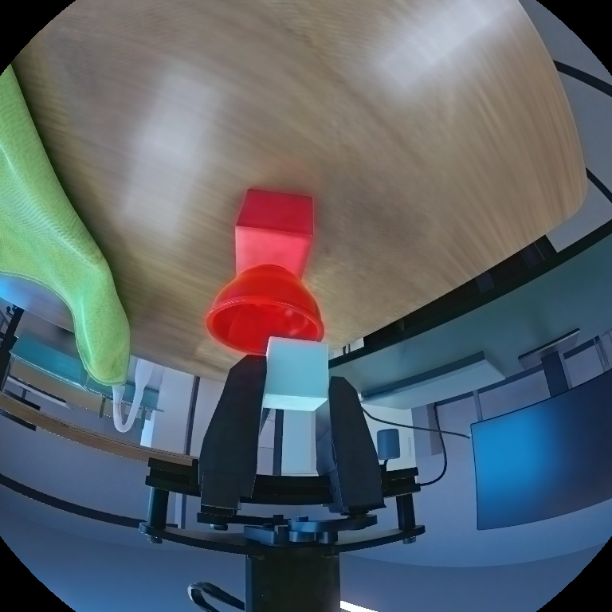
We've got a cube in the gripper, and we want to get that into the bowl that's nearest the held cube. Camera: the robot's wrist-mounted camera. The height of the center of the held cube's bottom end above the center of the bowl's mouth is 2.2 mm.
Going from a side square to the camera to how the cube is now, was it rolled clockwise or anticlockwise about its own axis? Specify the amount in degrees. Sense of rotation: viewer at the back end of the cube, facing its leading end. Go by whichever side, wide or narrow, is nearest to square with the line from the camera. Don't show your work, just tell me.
clockwise, 9°
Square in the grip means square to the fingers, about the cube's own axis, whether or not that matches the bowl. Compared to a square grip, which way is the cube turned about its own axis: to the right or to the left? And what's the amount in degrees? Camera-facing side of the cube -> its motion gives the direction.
right, 2°
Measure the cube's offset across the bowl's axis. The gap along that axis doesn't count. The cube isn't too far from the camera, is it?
Yes, it is.
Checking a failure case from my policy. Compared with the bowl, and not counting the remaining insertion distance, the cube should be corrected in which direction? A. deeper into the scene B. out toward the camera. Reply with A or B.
B
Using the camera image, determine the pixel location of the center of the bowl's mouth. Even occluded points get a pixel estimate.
(264, 334)
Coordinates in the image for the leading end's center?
(294, 350)
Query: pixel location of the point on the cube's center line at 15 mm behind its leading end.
(293, 384)
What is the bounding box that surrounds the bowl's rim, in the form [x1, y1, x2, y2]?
[211, 304, 318, 354]
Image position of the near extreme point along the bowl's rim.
(263, 304)
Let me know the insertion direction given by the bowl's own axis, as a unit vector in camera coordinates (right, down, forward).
[0.01, -0.83, 0.55]
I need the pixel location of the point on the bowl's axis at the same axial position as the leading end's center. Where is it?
(264, 339)
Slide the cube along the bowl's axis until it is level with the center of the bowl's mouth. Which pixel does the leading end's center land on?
(294, 346)
